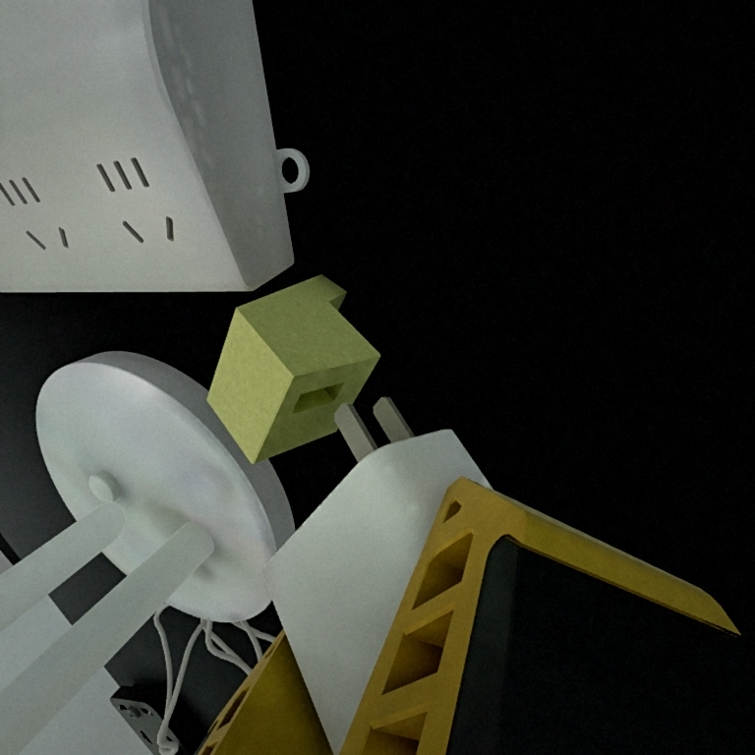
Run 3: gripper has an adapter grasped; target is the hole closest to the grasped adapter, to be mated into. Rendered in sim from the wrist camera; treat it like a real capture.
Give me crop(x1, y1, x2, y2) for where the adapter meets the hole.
crop(210, 280, 500, 570)
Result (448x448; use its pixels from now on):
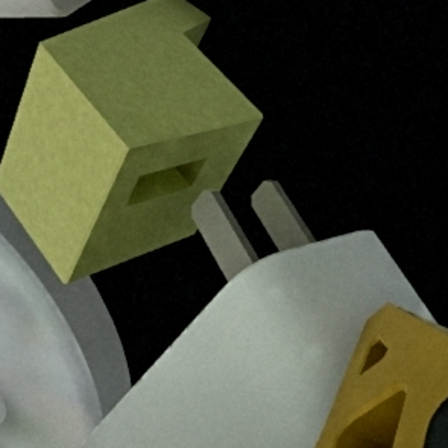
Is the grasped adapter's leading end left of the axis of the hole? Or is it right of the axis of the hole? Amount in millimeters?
6.8 mm right
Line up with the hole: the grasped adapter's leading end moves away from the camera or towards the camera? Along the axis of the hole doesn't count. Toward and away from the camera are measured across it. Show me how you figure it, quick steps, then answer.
Leading end at [232, 192], hole at [167, 181]
Gap along the axis ≈ 10.4 mm
Pushed straight in, it lands at [192, 148]
Its miss has a component of 9.1 px towards the camera
Scale that way ≈ 2.63 px/mm
Offset = 9.1 / 2.63 = 3.5 mm
=> away
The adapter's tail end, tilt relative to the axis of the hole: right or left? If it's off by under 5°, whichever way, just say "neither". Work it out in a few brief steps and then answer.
Leading end at [232, 192]
30 mm back along its center line: [335, 363]
If it were straight, that would be at [365, 341]
The difference has a component of 37.4 px left
At about 7.2 px/mm, that's 37.4 / 7.2 = 5.2 mm
Its tail end leans asin(5.2 / 30) = 10° that way, so its leading end points right
=> left
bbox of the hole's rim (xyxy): [124, 157, 207, 207]
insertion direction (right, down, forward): [-0.64, -0.67, 0.38]
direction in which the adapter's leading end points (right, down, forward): [-0.49, -0.76, 0.42]
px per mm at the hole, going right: 6.0
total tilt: 10°
